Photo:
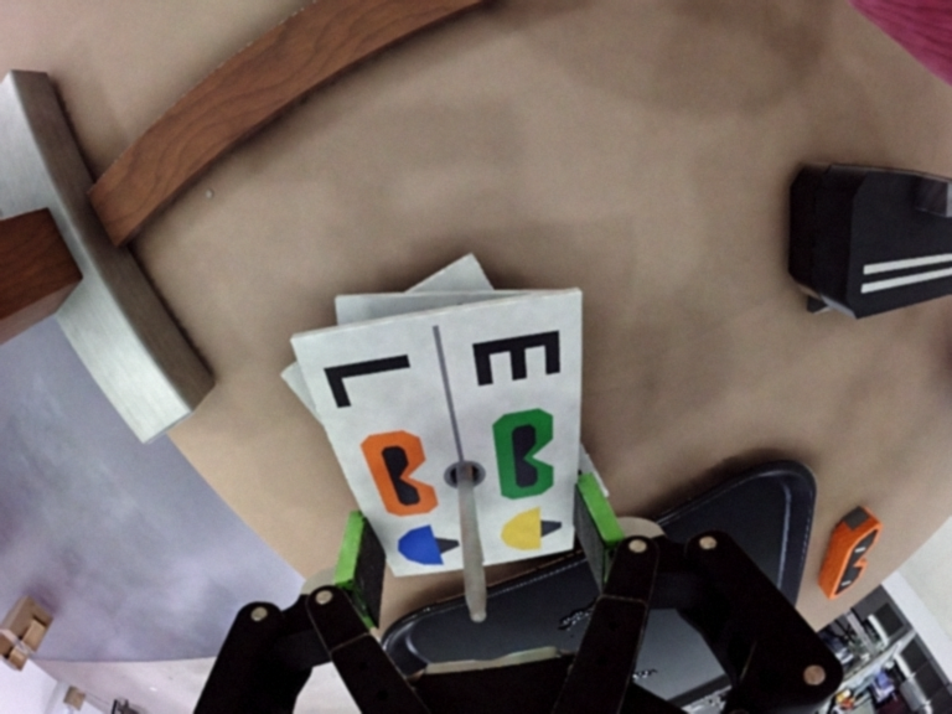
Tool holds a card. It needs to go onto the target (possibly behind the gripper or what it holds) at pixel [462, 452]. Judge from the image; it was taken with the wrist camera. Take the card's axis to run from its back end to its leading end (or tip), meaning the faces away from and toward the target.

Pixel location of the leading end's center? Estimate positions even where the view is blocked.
(463, 468)
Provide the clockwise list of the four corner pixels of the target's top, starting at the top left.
(333, 297), (584, 291), (550, 549), (377, 558)
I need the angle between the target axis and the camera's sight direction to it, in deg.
37
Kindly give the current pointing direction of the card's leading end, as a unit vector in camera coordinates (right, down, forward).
[-0.11, -0.52, 0.85]
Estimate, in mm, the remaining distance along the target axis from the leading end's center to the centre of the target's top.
12.2 mm
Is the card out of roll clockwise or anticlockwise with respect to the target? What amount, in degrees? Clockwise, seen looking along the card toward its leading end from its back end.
8 degrees anticlockwise
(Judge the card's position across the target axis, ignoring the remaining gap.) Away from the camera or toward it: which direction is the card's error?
Toward the camera.
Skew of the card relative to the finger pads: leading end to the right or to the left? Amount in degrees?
Hard to tell from this view: probably between 6 degrees left and 23 degrees right. I'd look again from closer, or from another side.
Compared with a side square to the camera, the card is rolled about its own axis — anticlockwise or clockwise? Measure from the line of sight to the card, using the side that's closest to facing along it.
Anticlockwise
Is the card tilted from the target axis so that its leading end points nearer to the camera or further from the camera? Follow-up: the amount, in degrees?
7 degrees nearer
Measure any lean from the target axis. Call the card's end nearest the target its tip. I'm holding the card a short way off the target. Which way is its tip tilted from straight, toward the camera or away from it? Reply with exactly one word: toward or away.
toward
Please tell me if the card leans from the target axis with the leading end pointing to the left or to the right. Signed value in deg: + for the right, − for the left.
-1
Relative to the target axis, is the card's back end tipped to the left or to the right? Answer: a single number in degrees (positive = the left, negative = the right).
-1
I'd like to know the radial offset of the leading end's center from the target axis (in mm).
2.9
